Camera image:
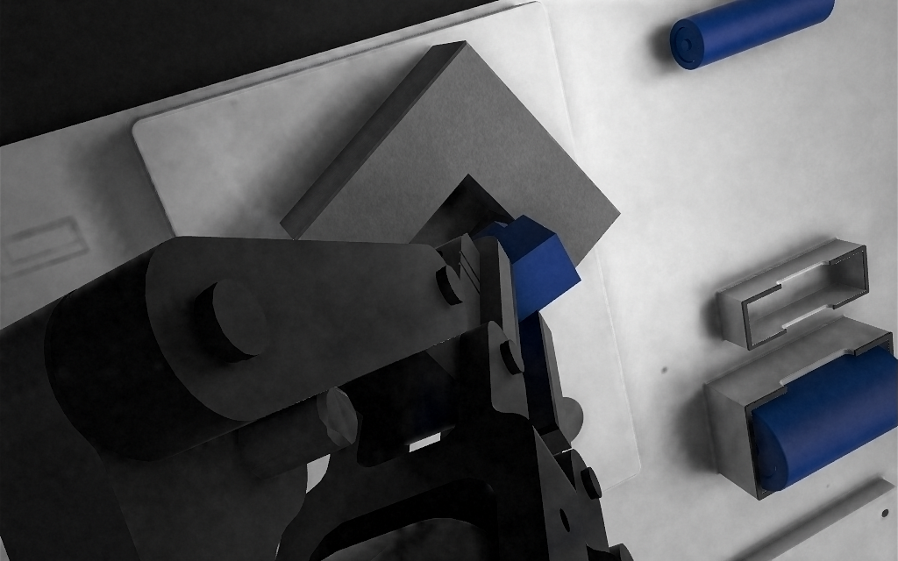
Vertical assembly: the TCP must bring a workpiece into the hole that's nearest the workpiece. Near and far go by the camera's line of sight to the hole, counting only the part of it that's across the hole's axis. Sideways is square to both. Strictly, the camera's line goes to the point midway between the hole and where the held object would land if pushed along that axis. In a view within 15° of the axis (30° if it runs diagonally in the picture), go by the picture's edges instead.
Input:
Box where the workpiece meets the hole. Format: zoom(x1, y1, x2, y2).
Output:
zoom(290, 110, 590, 410)
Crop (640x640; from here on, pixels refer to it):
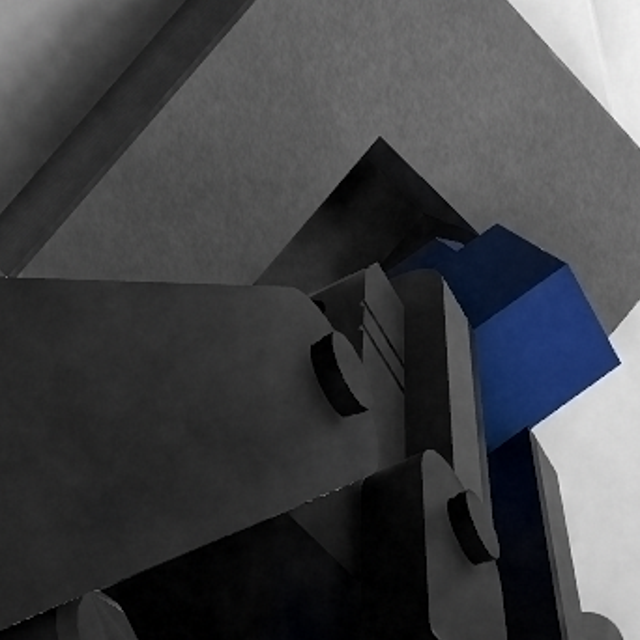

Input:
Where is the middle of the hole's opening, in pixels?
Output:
(356,274)

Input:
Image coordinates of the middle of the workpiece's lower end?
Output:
(406,299)

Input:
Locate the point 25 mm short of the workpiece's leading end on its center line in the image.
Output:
(502,374)

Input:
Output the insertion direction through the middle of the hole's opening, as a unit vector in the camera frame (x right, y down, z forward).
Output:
[-0.36, -0.24, 0.90]

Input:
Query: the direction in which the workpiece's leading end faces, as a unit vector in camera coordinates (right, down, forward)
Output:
[-0.32, -0.32, 0.89]

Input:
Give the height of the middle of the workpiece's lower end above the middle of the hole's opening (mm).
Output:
3.0 mm

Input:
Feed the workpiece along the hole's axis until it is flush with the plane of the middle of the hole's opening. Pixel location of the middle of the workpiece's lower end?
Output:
(396,294)

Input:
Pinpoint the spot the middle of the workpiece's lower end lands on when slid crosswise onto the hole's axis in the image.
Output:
(366,279)

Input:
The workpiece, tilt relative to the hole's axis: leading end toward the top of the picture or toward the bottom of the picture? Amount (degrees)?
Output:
up, 5°

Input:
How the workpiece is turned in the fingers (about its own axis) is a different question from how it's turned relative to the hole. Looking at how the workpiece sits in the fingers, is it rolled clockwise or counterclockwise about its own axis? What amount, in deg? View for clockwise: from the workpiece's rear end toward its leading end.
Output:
0°

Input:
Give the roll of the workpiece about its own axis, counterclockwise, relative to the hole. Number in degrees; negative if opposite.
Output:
-14

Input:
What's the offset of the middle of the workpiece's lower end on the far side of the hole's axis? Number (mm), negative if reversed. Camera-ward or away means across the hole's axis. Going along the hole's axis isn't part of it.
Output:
+5.4

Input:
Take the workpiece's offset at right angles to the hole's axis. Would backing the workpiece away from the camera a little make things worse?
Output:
Yes

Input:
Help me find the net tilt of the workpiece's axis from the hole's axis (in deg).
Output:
5°
